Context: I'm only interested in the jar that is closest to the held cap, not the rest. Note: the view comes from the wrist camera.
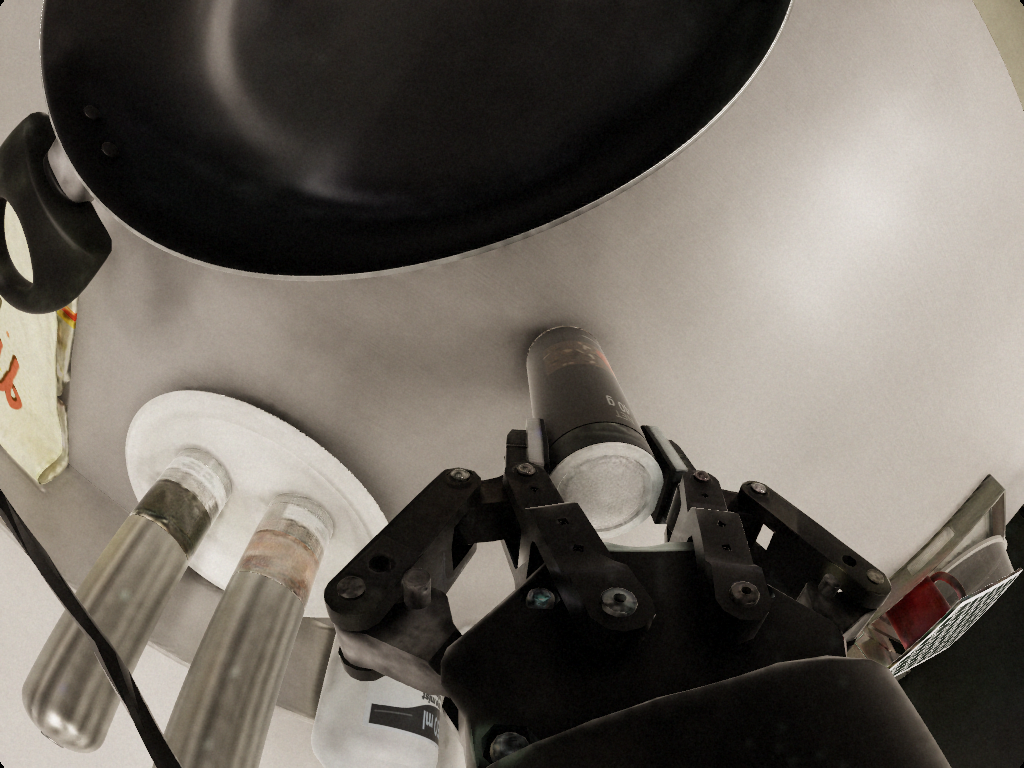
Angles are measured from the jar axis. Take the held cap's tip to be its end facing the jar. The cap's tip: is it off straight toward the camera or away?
Away, by 4°.

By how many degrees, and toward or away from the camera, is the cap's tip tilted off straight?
4 degrees, away from the camera.
